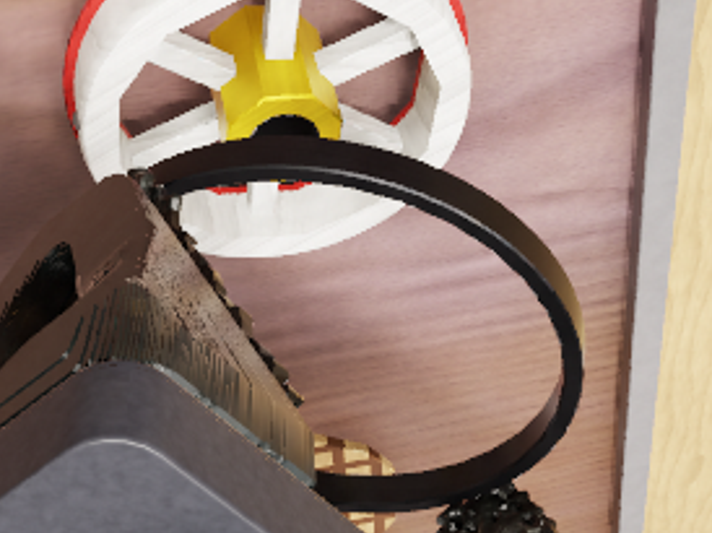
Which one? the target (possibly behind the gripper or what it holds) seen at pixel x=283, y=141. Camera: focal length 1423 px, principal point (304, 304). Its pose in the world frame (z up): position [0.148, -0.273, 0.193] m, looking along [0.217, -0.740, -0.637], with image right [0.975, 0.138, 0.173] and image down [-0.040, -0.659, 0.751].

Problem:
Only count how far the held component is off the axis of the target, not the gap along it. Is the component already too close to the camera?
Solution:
Yes
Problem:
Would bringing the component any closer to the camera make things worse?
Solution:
Yes
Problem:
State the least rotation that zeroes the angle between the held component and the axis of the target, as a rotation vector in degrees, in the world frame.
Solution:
[-1, 20, 0]
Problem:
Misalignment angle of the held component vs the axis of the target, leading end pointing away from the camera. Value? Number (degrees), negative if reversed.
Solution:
5
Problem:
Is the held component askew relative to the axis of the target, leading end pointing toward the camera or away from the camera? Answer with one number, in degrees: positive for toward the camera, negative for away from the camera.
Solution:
-5
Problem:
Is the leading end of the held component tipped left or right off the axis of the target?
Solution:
Right
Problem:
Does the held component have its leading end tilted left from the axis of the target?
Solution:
No
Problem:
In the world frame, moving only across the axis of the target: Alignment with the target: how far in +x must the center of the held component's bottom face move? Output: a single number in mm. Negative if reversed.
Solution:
2.2
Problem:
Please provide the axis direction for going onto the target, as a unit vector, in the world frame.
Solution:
[0.00, 0.00, -1.00]
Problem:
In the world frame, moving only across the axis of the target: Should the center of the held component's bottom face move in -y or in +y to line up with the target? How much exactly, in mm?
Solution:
-y, 5.1 mm
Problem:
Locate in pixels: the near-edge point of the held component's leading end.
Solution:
(285, 133)
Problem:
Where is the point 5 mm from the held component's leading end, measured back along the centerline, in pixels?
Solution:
(318, 357)
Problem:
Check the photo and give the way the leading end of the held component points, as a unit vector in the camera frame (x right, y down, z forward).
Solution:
[0.17, -0.73, 0.66]
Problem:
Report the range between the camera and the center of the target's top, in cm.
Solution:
23.4 cm
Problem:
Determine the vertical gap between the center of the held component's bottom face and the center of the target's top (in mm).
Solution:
44.8 mm
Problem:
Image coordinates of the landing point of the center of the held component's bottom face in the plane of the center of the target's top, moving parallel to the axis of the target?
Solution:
(274, 117)
